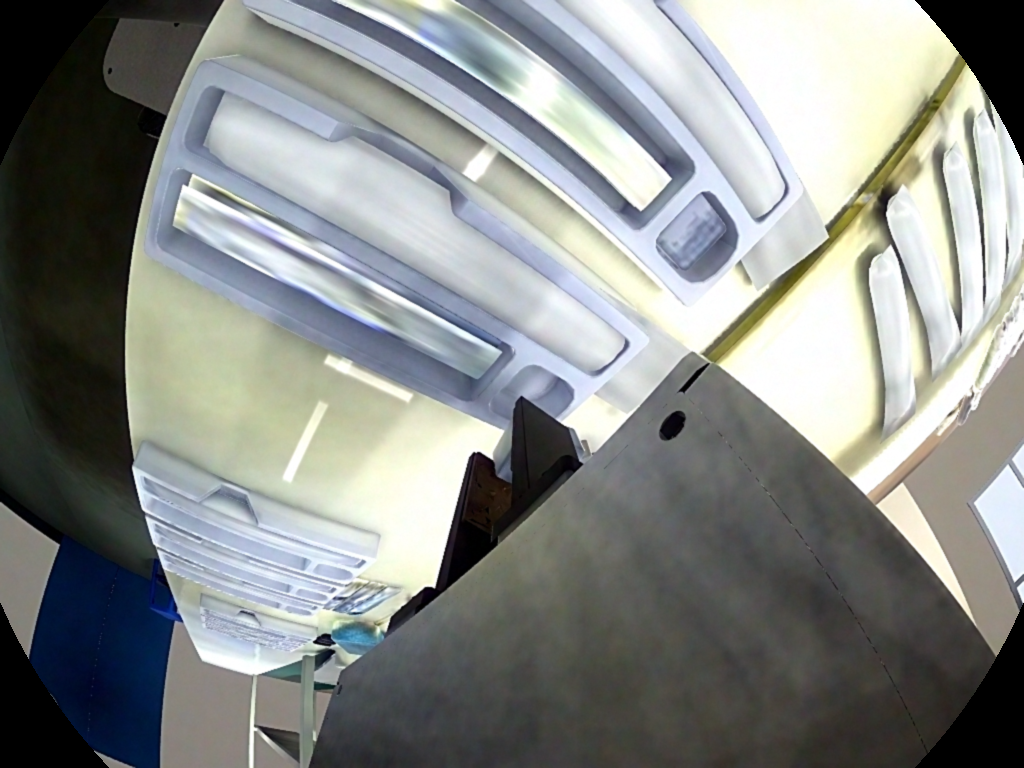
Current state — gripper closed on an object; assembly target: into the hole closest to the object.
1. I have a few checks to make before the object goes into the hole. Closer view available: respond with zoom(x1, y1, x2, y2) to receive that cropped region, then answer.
zoom(440, 300, 620, 480)
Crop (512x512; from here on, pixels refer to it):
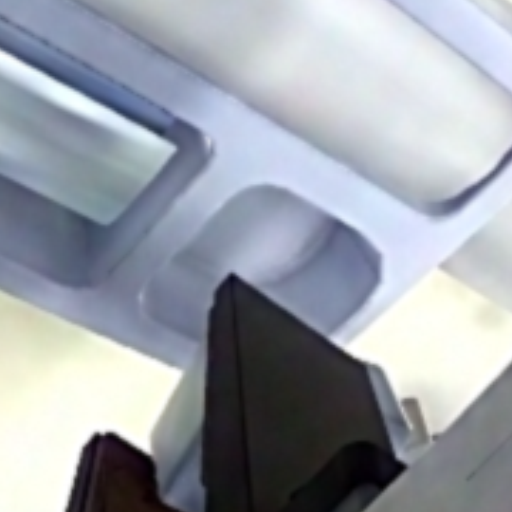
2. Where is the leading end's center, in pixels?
(265, 403)
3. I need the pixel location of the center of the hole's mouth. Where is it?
(262, 284)
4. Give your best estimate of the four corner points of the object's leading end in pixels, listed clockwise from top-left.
(214, 308), (388, 363), (309, 484), (142, 440)
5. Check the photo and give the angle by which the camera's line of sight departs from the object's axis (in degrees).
40°
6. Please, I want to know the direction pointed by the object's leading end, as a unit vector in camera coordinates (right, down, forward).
[-0.14, -0.49, 0.86]
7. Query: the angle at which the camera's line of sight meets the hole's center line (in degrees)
45°
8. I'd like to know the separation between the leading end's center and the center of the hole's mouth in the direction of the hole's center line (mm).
31.0 mm
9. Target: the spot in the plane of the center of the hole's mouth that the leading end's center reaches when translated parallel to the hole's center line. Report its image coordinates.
(236, 272)
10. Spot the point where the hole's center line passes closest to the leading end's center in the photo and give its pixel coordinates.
(294, 413)
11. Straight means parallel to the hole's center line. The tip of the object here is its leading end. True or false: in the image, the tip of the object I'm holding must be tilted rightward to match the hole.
True
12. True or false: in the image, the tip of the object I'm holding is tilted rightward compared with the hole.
False
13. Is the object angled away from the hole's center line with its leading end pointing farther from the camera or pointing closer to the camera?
Farther
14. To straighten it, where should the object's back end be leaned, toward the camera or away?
It should be leaned away from the camera.
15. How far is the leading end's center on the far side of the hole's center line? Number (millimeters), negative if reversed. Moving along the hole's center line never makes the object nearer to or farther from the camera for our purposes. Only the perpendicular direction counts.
-4.3
